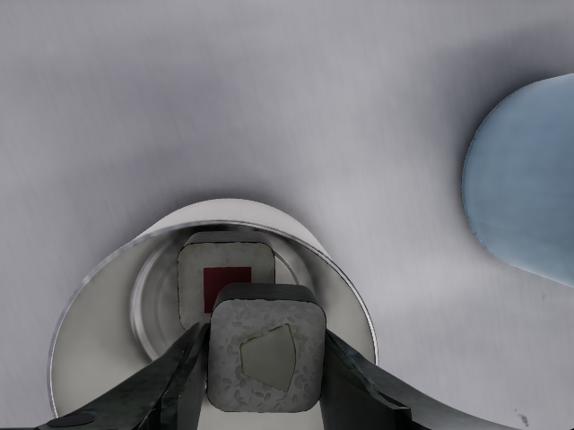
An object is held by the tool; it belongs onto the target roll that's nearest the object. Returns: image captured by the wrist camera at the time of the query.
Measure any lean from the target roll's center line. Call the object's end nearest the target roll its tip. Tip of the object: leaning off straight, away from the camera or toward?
Away

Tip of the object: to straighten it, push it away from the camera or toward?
Toward

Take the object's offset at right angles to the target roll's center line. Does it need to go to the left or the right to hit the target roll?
left

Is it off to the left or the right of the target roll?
right

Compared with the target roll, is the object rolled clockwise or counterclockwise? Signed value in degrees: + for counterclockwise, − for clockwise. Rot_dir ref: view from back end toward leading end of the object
-4

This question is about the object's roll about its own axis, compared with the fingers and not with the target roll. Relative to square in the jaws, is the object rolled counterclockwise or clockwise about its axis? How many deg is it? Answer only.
0°

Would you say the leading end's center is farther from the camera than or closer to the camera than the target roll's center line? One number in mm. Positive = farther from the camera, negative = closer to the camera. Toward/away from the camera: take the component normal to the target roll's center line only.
13.5

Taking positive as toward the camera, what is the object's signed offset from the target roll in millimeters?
-13.5 mm

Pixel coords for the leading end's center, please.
[265, 331]

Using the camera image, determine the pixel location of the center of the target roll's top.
[226, 289]

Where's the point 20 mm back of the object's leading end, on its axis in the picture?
[266, 353]

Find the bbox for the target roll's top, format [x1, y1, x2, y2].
[175, 241, 275, 337]

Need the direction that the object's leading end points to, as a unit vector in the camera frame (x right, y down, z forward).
[-0.09, -0.06, 0.99]

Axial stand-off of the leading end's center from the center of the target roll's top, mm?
11.8 mm

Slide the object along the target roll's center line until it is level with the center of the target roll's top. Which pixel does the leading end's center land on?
[263, 318]
